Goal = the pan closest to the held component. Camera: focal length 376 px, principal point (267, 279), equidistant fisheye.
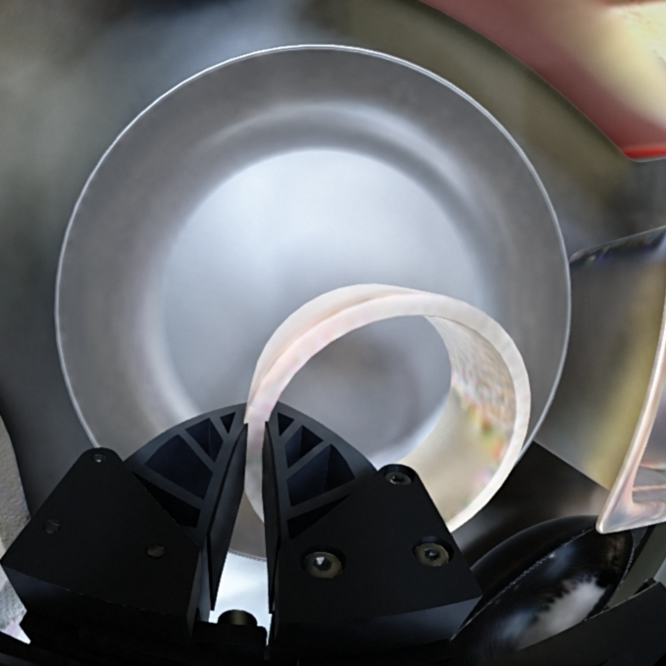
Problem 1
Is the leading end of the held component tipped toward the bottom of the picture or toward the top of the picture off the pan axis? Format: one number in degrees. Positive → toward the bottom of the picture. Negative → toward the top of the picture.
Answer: -3
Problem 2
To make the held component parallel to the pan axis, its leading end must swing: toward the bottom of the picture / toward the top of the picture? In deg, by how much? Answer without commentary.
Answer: Down, 3 deg
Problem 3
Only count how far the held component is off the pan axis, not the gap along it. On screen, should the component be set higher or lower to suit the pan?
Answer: higher
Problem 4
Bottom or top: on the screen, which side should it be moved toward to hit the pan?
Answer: top
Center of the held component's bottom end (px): (363, 394)
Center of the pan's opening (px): (345, 315)
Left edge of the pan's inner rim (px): (58, 312)
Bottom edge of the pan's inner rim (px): (331, 562)
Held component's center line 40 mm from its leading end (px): (395, 436)
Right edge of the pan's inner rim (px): (568, 308)
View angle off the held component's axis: 24 deg
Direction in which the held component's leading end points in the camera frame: [0.00, -0.03, 1.00]
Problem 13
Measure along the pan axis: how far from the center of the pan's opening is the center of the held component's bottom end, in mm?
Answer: Unclear from nearly end-on: about 0 to 11 mm. A side view would help.
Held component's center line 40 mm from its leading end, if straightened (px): (397, 429)
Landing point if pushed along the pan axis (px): (360, 391)
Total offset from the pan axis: 32.2 mm
